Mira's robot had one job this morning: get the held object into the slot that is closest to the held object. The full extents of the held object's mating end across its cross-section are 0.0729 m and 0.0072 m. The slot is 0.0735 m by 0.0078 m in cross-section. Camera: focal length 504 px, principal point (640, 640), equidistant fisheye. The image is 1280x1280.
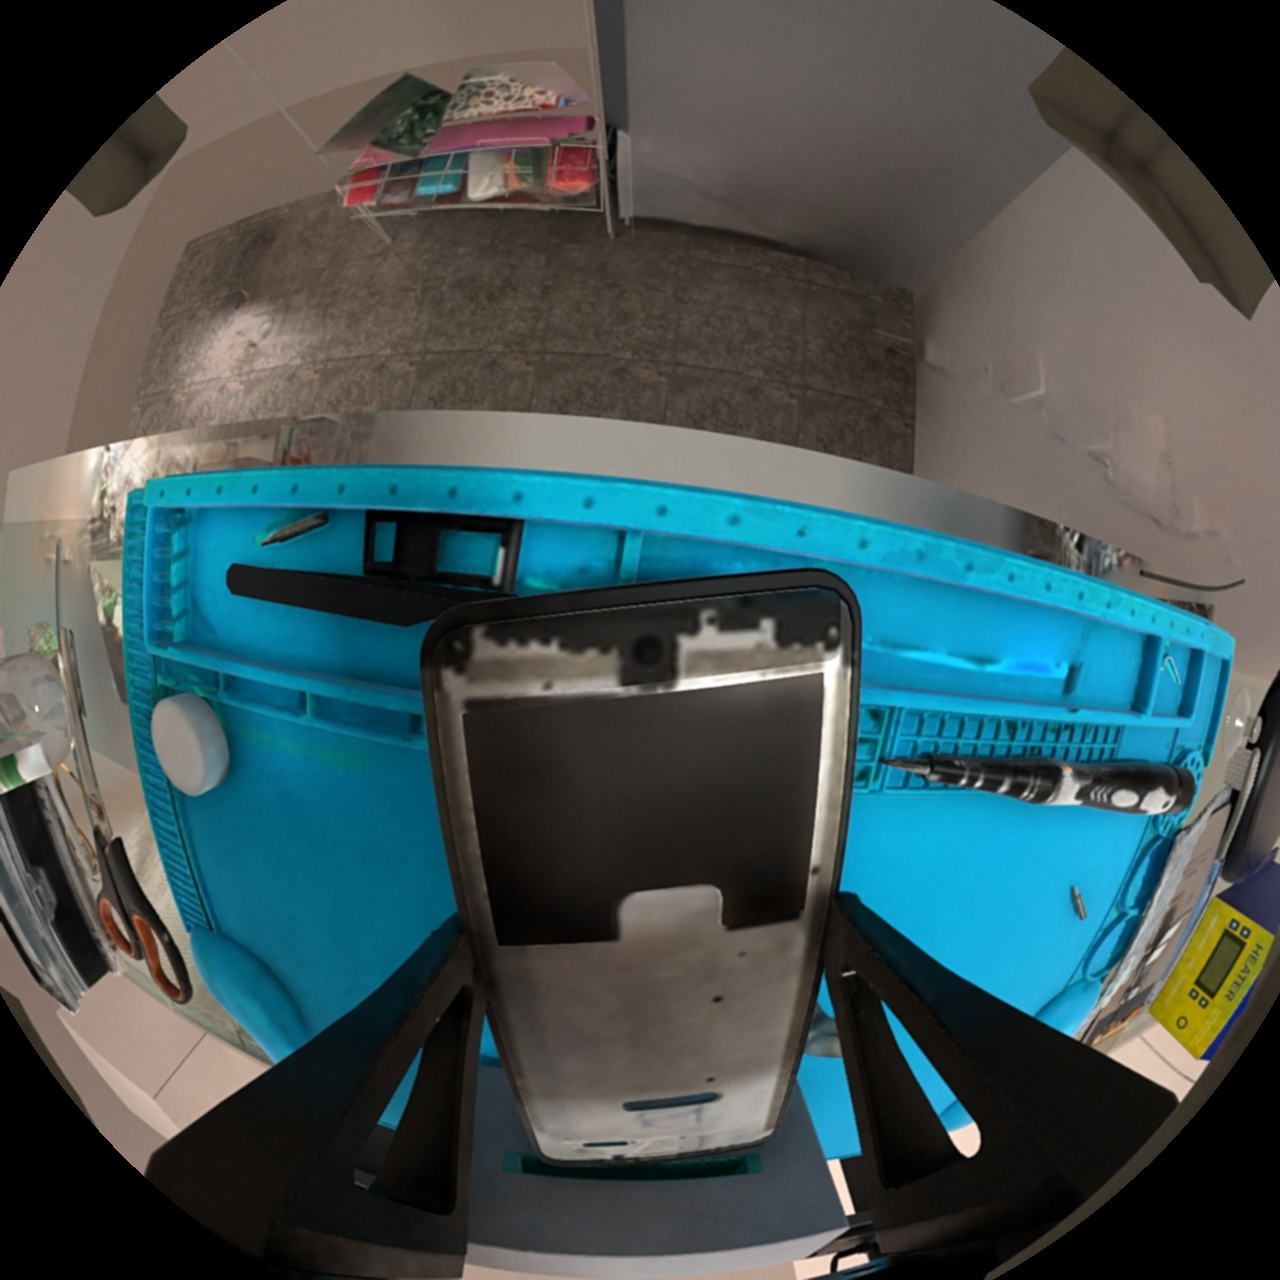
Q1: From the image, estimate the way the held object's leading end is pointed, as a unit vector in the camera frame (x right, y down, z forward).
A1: [0.05, 0.99, 0.12]

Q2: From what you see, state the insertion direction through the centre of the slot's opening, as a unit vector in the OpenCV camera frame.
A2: [-0.11, 0.98, 0.13]

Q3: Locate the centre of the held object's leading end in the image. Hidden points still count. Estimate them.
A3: (658, 1154)

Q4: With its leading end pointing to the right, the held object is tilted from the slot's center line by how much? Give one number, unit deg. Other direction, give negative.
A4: 9

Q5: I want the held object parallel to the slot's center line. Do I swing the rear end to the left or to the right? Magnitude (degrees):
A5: Right, 9 degrees

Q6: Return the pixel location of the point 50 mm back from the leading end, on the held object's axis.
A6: (653, 1080)

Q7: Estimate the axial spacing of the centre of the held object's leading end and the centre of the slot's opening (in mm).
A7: 9.7 mm

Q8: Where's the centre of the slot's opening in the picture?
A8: (635, 1170)

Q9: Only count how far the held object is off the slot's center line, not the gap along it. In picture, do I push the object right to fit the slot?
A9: No

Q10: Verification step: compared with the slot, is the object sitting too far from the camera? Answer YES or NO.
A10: YES

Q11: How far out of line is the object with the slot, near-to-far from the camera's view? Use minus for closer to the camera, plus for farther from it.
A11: +4.3 mm

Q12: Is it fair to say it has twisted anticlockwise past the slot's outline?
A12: Yes

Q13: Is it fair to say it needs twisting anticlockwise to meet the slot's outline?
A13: No

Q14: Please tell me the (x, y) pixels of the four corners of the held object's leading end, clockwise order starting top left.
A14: (555, 1150), (758, 1130), (763, 1147), (554, 1167)

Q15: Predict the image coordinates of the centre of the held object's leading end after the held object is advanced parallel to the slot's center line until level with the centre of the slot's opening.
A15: (654, 1164)

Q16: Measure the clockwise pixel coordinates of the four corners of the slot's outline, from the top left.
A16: (519, 1153), (745, 1155), (749, 1173), (517, 1172)

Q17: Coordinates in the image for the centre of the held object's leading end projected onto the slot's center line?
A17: (638, 1160)
